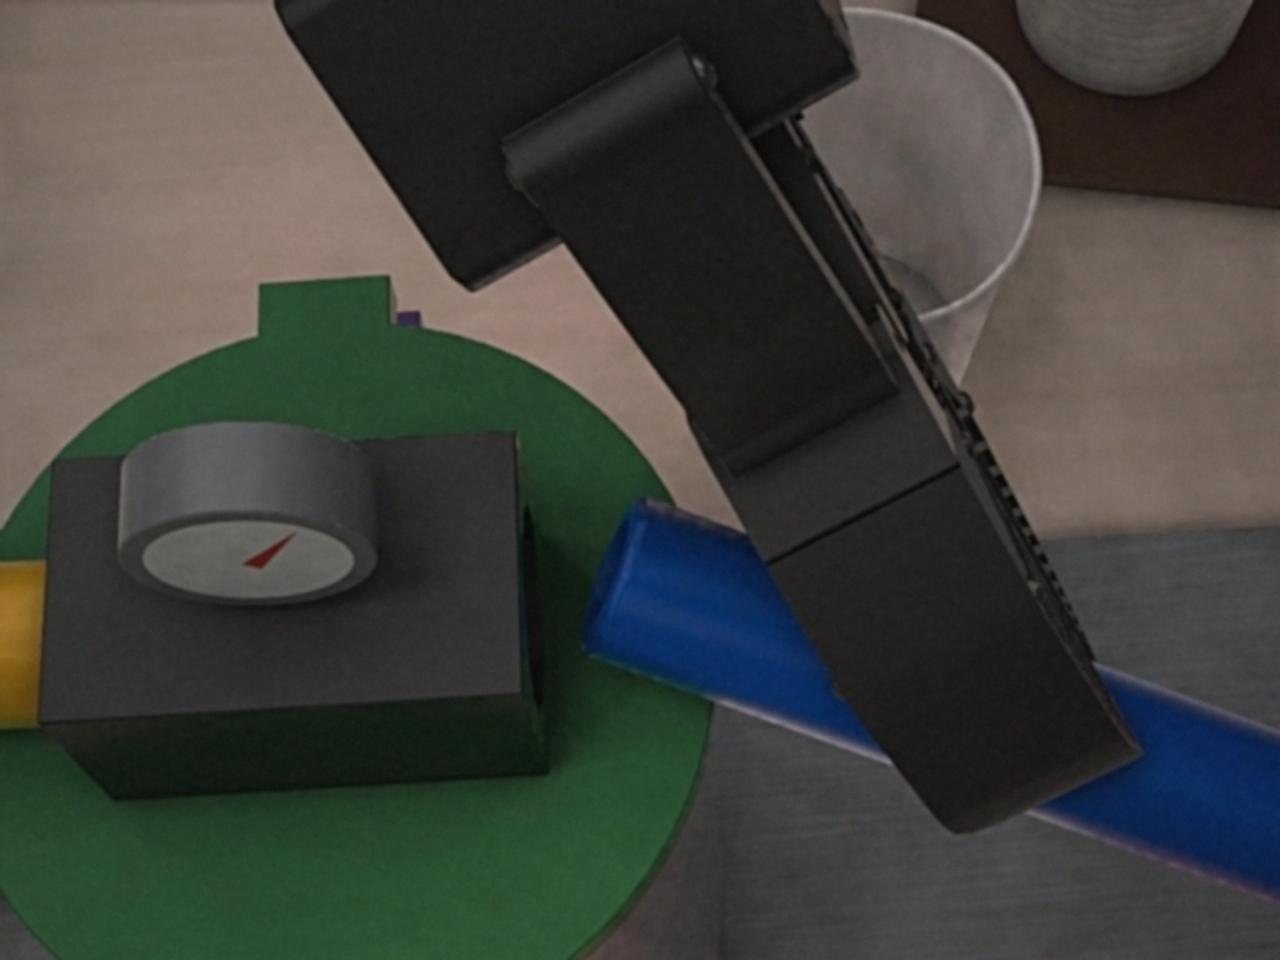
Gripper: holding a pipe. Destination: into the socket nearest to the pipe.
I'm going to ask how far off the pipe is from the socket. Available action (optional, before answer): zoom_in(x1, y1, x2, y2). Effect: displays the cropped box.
zoom_in(390, 330, 940, 880)
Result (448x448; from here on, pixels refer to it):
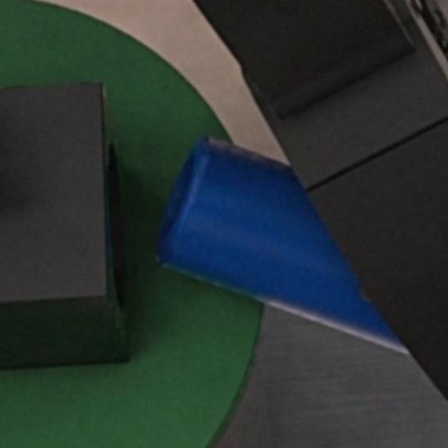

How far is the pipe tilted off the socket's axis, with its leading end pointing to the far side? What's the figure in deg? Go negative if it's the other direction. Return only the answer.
-12

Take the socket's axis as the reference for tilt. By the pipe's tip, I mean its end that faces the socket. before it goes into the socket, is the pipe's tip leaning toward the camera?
yes

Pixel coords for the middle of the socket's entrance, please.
(116, 226)

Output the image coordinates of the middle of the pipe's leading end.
(177, 197)

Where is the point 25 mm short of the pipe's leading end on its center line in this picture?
(311, 246)

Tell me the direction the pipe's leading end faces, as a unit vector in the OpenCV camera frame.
[-0.93, -0.35, -0.13]

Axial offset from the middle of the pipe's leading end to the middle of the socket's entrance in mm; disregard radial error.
11.0 mm

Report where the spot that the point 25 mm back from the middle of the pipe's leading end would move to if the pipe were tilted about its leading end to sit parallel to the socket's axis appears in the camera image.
(323, 188)

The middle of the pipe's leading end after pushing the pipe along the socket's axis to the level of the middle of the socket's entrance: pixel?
(113, 201)
